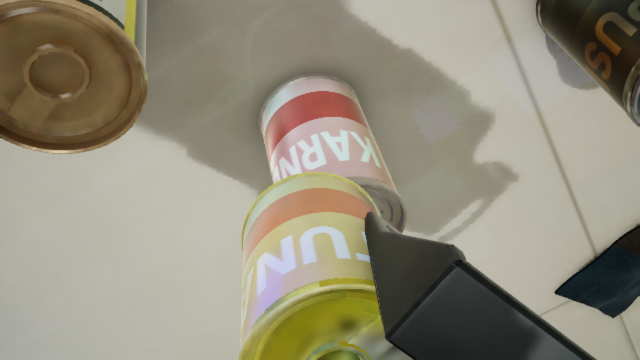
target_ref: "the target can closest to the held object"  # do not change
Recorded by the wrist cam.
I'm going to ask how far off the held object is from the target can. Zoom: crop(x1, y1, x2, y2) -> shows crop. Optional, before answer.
crop(100, 0, 460, 360)
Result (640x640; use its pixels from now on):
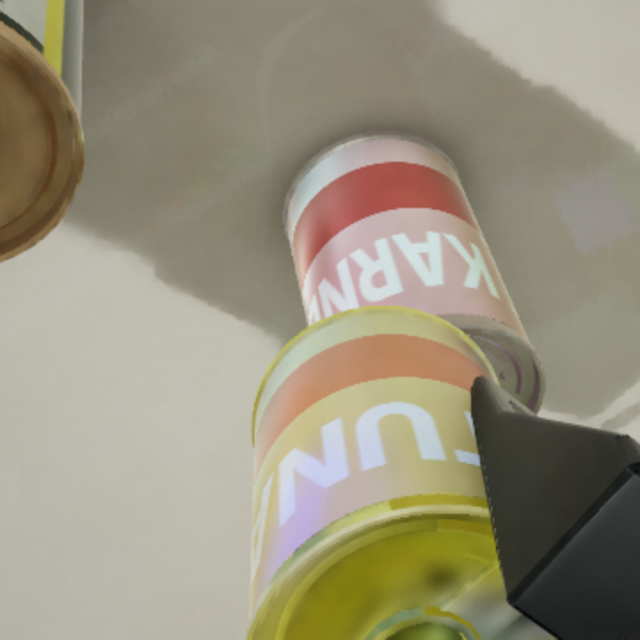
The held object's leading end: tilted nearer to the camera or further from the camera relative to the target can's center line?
Further
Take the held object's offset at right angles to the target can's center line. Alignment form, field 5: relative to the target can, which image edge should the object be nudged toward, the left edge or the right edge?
Right edge
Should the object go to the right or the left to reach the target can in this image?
The right
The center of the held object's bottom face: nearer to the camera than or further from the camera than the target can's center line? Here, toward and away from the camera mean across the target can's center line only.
Nearer
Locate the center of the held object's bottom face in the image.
(378,422)
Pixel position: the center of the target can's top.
(437,408)
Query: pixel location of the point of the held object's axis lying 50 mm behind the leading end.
(405,557)
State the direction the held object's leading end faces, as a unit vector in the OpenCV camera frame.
[-0.10, -0.37, 0.92]
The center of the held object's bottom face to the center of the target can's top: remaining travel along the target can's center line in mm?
17 mm
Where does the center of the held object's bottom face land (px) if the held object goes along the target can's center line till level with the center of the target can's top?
(364,366)
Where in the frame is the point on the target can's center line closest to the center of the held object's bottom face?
(455,463)
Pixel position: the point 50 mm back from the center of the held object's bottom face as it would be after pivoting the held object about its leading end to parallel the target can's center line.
(432,626)
